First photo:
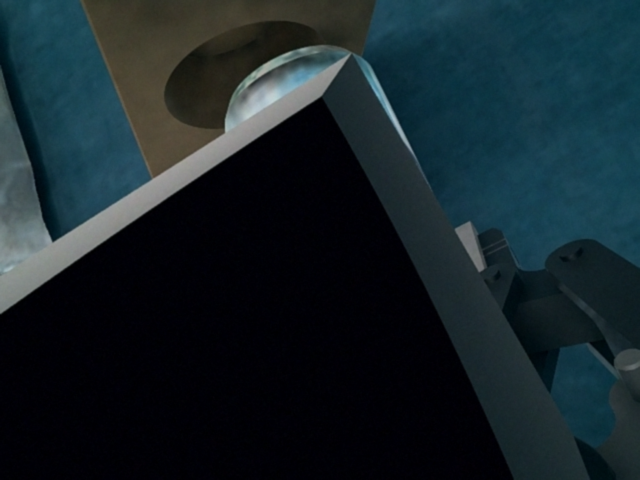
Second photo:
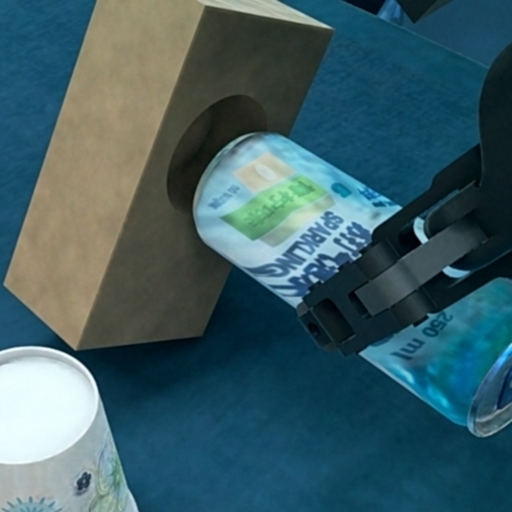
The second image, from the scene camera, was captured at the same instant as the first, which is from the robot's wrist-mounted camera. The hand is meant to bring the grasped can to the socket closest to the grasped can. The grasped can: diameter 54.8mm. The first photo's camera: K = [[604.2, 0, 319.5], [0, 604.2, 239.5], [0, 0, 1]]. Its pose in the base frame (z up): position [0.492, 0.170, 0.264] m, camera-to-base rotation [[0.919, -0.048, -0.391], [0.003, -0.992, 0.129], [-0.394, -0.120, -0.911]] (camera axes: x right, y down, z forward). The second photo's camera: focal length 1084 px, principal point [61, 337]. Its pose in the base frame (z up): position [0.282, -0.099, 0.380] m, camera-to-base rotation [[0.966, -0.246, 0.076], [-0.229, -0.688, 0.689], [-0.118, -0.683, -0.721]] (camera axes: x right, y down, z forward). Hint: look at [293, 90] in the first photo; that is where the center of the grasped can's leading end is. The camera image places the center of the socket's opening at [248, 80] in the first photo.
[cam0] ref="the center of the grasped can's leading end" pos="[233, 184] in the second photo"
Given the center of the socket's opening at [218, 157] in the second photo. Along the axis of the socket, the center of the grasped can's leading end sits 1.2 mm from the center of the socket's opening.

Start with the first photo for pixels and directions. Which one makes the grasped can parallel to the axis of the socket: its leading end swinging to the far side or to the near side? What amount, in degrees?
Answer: far side, 1°

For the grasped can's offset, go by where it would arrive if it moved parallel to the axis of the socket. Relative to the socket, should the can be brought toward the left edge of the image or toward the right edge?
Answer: It should be brought toward the left edge.

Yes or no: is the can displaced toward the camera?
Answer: No

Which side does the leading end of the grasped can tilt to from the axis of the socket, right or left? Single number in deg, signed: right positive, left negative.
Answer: -1

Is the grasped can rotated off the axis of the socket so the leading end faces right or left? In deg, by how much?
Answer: left, 1°
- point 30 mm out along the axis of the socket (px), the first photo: [279, 159]
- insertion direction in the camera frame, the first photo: [-0.36, -0.89, 0.27]
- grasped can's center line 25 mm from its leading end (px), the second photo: [276, 211]
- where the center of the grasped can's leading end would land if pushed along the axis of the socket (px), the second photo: [232, 182]
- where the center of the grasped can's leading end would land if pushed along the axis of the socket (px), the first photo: [292, 87]

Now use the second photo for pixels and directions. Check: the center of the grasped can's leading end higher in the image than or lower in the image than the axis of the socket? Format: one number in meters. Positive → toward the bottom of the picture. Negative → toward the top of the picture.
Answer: +0.0055

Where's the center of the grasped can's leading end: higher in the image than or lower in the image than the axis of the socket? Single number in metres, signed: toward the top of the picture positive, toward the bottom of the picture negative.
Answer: -0.0055
